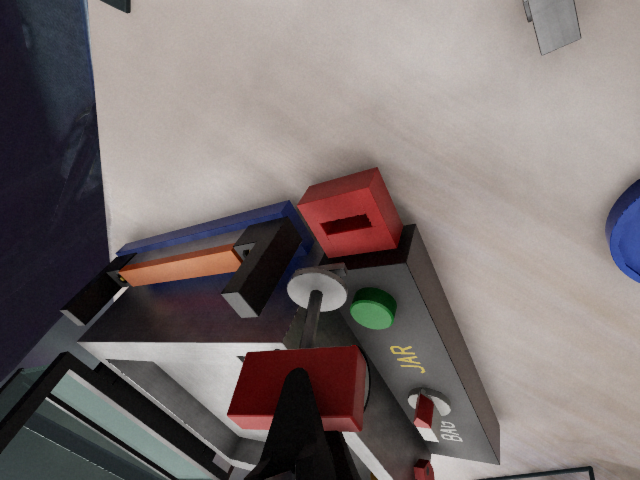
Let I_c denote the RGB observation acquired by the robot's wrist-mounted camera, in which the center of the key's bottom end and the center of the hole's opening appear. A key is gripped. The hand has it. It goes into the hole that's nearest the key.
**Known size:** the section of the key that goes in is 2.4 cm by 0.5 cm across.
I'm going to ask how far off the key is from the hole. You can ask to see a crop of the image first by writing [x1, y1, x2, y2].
[230, 170, 460, 400]
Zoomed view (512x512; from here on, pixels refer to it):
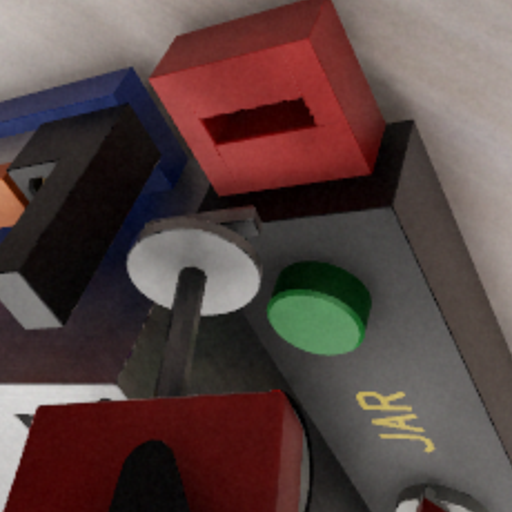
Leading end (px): (204, 217)
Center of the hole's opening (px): (256, 122)
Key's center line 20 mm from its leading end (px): (188, 296)
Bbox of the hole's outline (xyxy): [200, 98, 315, 144]
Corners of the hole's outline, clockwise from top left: (200, 119), (302, 98), (315, 125), (215, 144)
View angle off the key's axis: 48°
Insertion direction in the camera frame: [0.33, -0.64, 0.69]
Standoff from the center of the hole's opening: 32.5 mm
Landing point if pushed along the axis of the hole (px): (250, 119)
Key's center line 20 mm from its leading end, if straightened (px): (168, 291)
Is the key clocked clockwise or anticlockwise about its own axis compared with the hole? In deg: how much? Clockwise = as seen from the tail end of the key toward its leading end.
8° clockwise
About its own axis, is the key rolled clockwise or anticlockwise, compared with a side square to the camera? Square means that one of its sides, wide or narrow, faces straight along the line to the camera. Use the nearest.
Anticlockwise
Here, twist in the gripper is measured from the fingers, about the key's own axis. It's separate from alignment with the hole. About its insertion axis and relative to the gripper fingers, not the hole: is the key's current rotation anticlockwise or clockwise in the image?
clockwise
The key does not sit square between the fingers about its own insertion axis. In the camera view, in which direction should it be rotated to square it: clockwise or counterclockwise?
Counterclockwise
